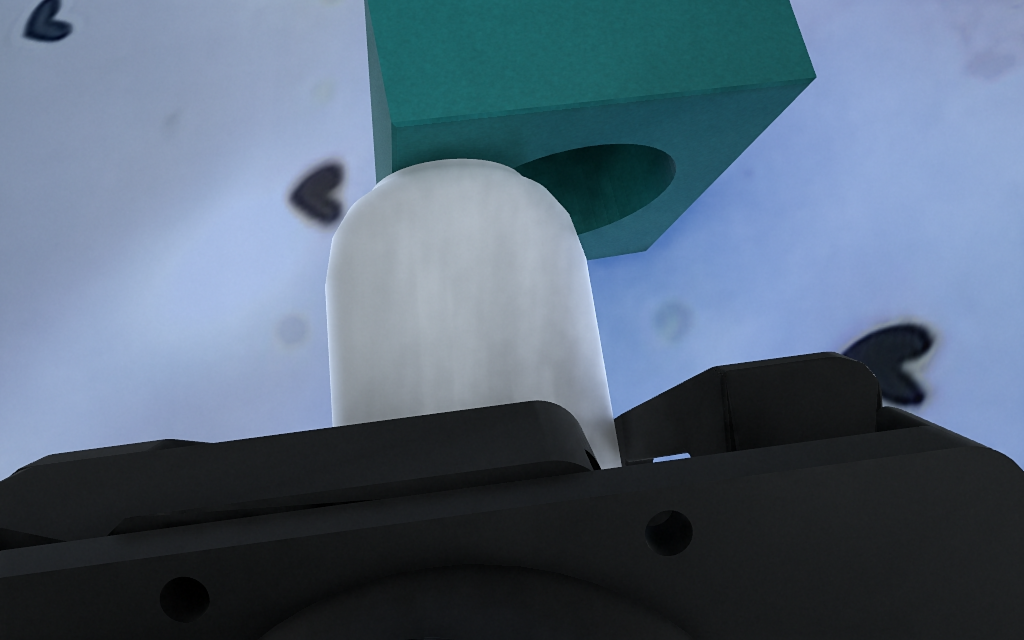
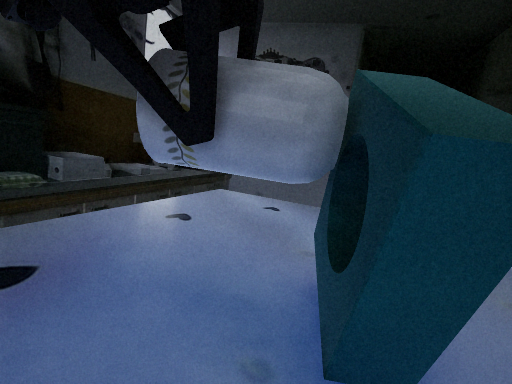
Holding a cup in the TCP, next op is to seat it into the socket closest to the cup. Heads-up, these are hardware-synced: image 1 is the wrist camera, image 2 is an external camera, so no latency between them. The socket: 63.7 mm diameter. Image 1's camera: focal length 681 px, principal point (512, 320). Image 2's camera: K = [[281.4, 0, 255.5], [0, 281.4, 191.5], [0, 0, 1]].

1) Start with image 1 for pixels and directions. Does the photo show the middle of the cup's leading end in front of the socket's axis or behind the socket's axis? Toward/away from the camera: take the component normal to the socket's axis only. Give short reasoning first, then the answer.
Image 1: leading end at (448, 195), socket at (564, 201)
Image 2: leading end at (339, 134), socket at (343, 202)
Let g be the gap along the axis, d the offset away from image 1's camera, and s the offset to the right in image 1
s ≈ -29.4 mm
In image 1 it looks -8.7 mm out along the axis: 0.93 g + 0.36 d + 0.03 s = -8.7
In image 2 it looks -35.8 mm across the axis (down is positive): 0.96 d + 0.29 s = -35.8
Solving: g = 2.6 mm, d = -28.4 mm
So: in front

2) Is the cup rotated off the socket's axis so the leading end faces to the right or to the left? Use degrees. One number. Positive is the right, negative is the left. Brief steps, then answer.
Leading end at (448, 195)
30 mm back along its center line: (462, 313)
If it were straight, that would be at (473, 311)
The difference has a component of 11.0 px to the left
At about 4.24 px/mm, that's 11.0 / 4.24 = 2.6 mm
Its rear end leans asin(2.6 / 30) = 5° that way, so its leading end points to the right
So: 5

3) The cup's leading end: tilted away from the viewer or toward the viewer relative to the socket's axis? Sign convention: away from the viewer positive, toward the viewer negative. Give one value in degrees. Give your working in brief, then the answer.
If it were straight, the cup would be seen about 66° from end-on
It's seen about 66° from end-on
Its rear end leans 66 - 66 = 0°
So: 0
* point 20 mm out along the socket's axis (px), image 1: (581, 267)
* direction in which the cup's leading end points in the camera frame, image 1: [-0.13, -0.97, 0.23]
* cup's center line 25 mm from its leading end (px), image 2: (292, 127)
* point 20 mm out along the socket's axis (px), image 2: (300, 196)
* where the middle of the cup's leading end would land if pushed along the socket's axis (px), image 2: (344, 134)
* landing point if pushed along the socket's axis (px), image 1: (446, 185)
